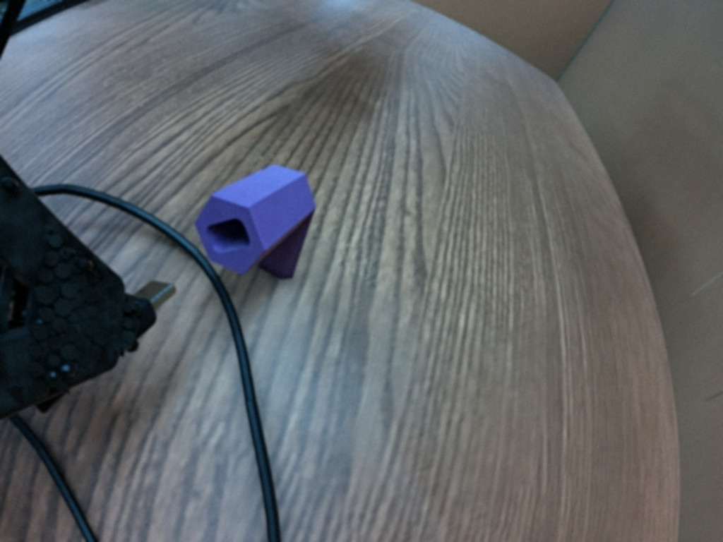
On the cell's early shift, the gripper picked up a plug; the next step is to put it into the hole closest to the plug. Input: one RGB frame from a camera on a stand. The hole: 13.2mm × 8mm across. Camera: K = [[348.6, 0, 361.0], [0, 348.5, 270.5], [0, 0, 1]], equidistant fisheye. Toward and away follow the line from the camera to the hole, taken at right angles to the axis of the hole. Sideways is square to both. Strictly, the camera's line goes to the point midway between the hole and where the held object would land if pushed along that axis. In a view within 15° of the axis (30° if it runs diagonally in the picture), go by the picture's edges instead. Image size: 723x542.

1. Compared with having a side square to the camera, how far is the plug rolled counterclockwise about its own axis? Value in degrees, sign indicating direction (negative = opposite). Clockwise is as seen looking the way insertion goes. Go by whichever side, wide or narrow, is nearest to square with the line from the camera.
-27
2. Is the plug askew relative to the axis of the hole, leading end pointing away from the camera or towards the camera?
Towards
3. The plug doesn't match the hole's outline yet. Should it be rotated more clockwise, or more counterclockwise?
It should be rotated more counterclockwise.
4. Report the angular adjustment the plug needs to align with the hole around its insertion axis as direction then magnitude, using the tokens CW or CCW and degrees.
CCW 11
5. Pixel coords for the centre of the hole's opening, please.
(227, 236)
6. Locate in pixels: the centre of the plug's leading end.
(165, 285)
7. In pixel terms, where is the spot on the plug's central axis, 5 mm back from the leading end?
(148, 298)
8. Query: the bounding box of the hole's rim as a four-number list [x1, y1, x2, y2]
[206, 218, 249, 252]
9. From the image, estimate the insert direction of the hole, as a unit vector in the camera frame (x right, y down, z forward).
[0.26, -0.47, 0.84]
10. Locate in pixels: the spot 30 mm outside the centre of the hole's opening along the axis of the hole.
(144, 298)
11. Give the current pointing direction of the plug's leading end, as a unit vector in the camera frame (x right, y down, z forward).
[0.33, -0.49, 0.80]
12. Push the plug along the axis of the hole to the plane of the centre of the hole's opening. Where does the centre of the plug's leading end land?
(228, 238)
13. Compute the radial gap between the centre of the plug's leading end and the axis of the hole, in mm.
1
